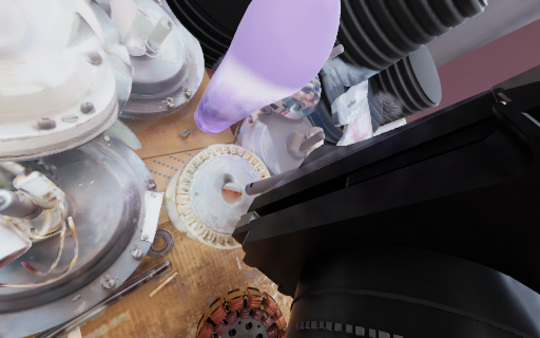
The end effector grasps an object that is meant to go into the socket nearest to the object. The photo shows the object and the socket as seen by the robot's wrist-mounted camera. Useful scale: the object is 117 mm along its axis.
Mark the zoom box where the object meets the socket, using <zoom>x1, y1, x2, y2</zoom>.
<zoom>170, 150, 280, 260</zoom>
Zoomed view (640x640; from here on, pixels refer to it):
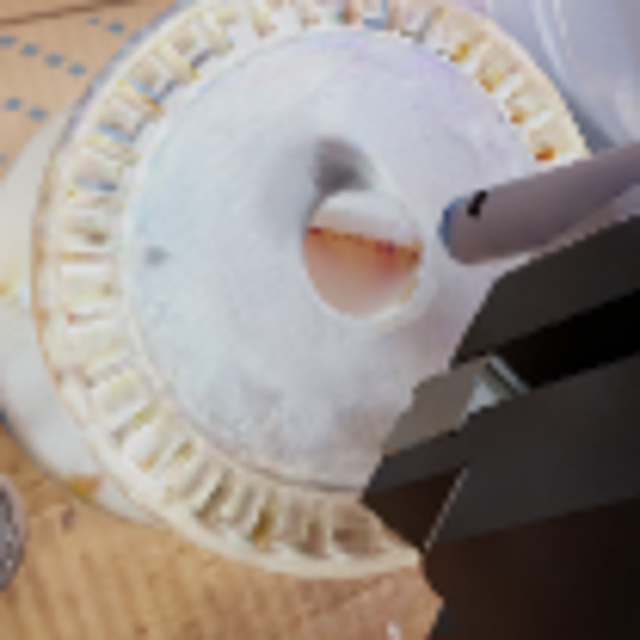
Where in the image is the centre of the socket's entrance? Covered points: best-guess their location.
[365, 253]
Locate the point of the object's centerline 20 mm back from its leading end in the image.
[525, 216]
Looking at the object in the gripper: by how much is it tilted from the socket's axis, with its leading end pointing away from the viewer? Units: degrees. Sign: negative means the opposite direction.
0
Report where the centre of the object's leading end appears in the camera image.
[470, 231]
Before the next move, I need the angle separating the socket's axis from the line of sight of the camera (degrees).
25
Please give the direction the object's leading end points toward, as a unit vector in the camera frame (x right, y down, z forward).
[-0.56, 0.21, 0.80]
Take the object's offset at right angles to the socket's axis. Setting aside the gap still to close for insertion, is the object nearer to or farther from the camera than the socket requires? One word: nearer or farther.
farther
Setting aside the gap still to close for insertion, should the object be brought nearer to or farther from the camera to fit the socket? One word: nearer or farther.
nearer
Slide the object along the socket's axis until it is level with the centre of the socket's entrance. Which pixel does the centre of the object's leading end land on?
[398, 248]
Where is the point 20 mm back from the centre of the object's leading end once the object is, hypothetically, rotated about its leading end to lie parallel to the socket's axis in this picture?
[525, 218]
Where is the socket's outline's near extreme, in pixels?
[304, 267]
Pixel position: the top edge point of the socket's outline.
[351, 189]
